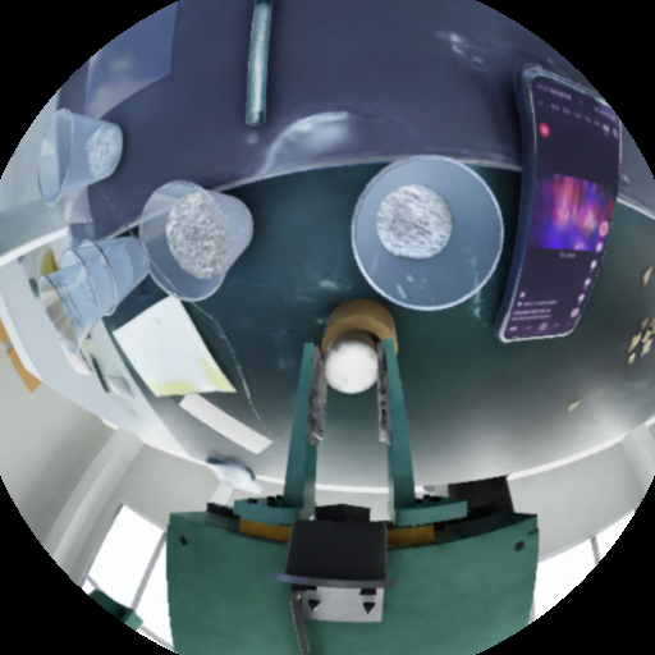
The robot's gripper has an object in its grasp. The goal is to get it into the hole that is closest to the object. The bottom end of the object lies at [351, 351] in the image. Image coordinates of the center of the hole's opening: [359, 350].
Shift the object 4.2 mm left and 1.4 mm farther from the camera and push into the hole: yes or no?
No. That move goes the wrong way. Swing the object's back end 12.3° farther from the camera, pivoting on its leading end. Move the object 4.2 mm right and 1.4 mm farther from the camera. Then guide it straight in.
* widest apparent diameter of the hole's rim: 49 px
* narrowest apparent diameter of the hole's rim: 40 px
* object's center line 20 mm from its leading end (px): [350, 367]
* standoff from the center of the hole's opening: 4.5 mm
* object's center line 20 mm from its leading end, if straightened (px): [348, 374]
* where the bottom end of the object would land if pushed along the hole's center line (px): [352, 347]
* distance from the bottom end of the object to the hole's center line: 4.4 mm
